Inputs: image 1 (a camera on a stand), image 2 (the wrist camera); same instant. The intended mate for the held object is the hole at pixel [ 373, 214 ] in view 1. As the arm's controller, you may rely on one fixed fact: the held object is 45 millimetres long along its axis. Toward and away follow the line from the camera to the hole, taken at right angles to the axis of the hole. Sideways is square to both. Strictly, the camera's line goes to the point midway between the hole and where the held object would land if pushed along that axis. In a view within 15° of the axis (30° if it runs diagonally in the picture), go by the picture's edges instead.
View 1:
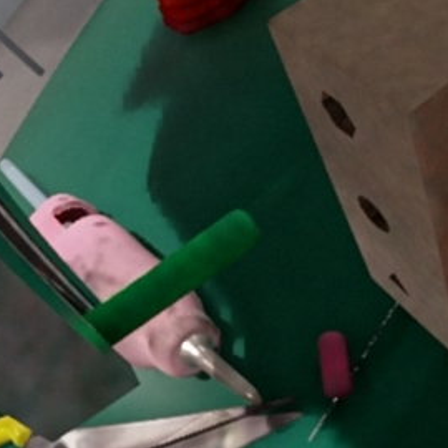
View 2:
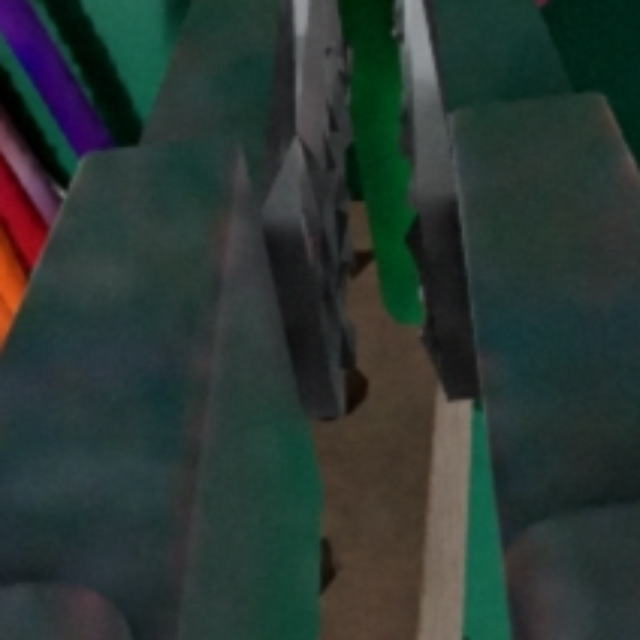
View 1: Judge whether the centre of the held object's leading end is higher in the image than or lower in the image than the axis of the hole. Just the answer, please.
Higher
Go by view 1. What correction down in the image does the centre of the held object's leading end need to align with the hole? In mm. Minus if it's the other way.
10
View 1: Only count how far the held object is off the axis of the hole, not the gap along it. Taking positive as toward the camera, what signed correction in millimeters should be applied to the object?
+5 mm
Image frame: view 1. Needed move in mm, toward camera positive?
5 mm
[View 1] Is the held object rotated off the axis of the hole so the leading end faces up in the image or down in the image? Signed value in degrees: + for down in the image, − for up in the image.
0
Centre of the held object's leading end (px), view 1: [253, 221]
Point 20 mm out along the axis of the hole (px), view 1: [259, 303]
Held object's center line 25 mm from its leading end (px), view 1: [112, 321]
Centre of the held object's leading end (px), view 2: [419, 308]
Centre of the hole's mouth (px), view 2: [333, 393]
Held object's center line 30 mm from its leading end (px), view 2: [377, 37]
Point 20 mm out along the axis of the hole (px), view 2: [303, 242]
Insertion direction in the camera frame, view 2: [0.07, 0.84, 0.53]
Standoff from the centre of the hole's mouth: 14 mm
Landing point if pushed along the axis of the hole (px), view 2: [433, 409]
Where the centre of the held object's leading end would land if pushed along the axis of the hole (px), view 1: [326, 167]
